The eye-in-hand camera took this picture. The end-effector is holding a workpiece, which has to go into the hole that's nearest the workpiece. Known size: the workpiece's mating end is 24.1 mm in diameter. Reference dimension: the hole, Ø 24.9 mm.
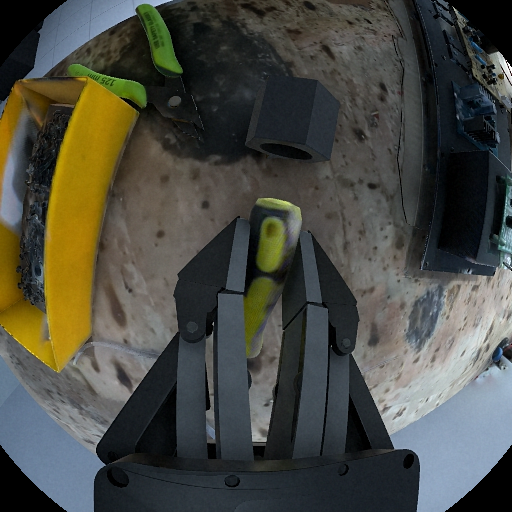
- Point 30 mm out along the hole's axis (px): x=272, y=214
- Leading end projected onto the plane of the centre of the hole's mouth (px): x=290, y=150
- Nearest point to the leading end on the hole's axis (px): x=275, y=199
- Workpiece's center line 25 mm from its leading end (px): x=267, y=253
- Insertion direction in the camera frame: [0.20, -0.94, -0.27]
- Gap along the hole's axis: 22.7 mm
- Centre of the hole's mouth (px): x=286, y=151
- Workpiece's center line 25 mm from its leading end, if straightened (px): x=267, y=253
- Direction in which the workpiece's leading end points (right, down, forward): [0.20, -0.94, -0.29]
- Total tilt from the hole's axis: 1 deg
